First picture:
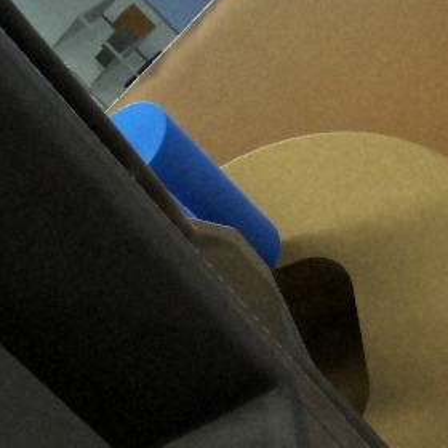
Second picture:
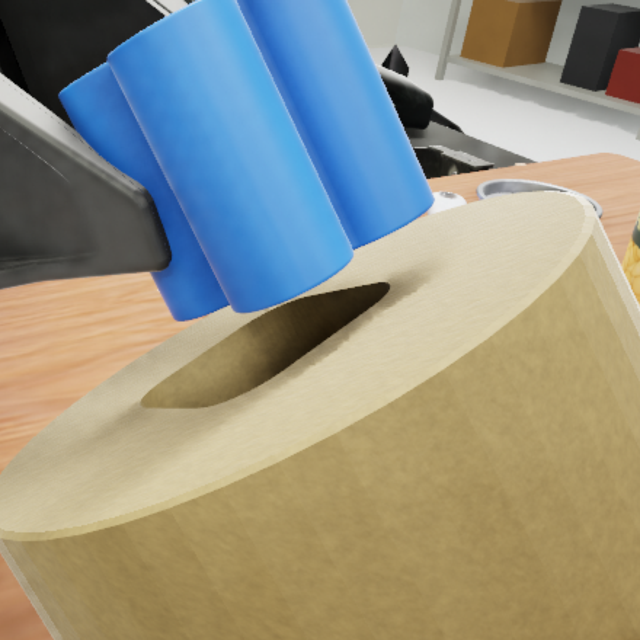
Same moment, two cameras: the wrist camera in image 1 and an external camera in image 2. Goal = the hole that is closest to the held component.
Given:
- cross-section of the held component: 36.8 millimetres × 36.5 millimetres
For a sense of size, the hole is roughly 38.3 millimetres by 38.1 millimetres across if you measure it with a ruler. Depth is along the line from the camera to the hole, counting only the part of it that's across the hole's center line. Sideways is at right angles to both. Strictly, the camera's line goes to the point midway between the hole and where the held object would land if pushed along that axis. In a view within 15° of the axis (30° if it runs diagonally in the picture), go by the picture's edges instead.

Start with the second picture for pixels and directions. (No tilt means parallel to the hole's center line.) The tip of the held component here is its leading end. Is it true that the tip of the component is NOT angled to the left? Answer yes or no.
no
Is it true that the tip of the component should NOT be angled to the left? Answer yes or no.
yes
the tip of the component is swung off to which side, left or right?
left
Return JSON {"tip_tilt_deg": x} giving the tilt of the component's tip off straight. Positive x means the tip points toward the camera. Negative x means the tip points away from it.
{"tip_tilt_deg": -2}
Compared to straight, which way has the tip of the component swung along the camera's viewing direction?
Away from the camera
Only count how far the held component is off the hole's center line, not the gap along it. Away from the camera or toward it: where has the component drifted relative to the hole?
Toward it
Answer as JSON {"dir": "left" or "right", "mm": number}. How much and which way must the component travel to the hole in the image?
{"dir": "left", "mm": 12}
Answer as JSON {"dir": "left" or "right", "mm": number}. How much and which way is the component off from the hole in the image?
{"dir": "right", "mm": 12}
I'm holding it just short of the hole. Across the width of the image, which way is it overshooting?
To the right.
